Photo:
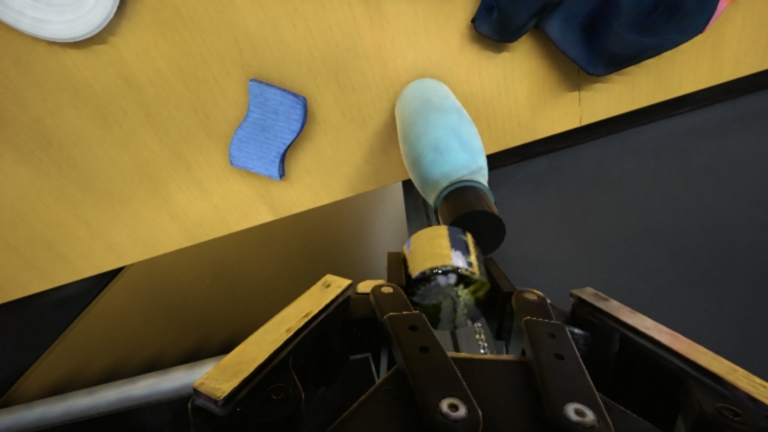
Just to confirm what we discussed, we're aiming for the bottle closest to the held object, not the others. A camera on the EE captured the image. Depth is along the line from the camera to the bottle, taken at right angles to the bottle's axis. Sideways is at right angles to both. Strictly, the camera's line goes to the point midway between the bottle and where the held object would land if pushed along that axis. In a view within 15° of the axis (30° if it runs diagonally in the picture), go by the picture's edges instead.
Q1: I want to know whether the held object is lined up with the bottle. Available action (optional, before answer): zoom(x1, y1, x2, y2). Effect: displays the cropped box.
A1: zoom(300, 140, 520, 360)
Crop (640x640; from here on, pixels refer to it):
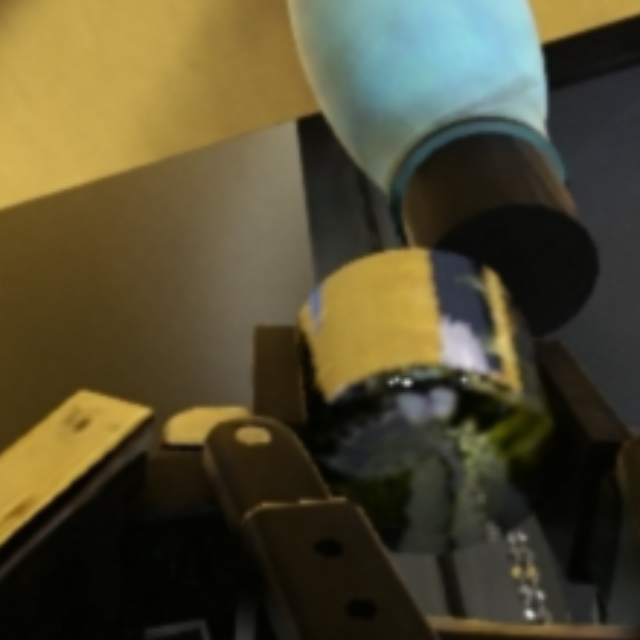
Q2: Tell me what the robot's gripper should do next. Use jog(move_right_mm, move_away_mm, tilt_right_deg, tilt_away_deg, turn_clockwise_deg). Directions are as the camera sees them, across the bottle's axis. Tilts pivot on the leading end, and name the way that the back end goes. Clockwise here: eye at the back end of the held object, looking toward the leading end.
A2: jog(20.2, 10.7, 4, 0, 0)
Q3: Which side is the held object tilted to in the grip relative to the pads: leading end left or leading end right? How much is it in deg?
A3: Right, 2 degrees
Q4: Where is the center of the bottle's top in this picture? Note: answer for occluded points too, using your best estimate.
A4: x=509, y=279
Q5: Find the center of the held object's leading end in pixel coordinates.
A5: x=408, y=340
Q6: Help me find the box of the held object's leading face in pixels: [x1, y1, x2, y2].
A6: [294, 247, 526, 422]
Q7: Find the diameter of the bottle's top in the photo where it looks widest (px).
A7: 181 px
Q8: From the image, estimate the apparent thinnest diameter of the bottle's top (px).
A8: 139 px
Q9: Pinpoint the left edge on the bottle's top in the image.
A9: x=423, y=304
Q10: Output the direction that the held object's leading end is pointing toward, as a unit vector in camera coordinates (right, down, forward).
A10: [0.05, -0.56, 0.83]
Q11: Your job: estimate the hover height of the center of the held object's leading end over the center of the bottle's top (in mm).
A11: 21.6 mm
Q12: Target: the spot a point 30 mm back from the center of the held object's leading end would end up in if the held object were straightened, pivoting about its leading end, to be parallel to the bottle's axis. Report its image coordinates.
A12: x=439, y=472
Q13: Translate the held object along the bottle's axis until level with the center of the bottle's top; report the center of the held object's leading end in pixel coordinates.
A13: x=391, y=266
